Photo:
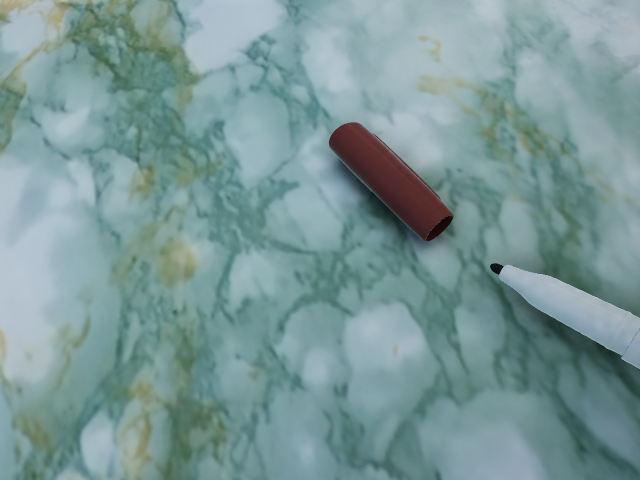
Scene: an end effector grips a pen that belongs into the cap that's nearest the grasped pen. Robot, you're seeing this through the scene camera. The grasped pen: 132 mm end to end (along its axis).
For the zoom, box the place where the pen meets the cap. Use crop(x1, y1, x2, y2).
crop(380, 130, 640, 390)
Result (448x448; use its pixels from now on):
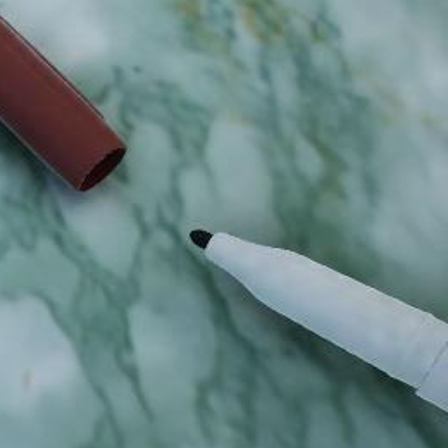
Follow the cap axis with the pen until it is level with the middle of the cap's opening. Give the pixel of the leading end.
[111, 156]
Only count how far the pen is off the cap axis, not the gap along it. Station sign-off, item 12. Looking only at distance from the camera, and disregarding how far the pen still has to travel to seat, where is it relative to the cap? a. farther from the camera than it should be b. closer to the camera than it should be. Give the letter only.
b
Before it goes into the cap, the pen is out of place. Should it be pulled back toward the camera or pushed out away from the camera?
Pushed out
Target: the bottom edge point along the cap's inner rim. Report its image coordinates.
[80, 190]
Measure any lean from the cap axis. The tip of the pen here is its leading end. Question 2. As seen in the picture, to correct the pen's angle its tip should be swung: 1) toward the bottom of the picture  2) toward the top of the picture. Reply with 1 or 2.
2
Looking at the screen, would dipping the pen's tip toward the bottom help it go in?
No
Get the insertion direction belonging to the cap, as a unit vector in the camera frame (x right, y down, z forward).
[-0.59, -0.70, 0.40]
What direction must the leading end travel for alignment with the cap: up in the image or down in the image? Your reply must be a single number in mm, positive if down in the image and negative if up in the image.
2.4
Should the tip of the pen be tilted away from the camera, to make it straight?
No
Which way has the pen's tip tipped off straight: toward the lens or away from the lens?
Away from the lens, by 9°.
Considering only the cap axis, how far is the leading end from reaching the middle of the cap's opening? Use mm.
16.2 mm
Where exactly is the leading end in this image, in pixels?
[190, 232]
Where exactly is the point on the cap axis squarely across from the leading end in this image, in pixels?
[179, 244]
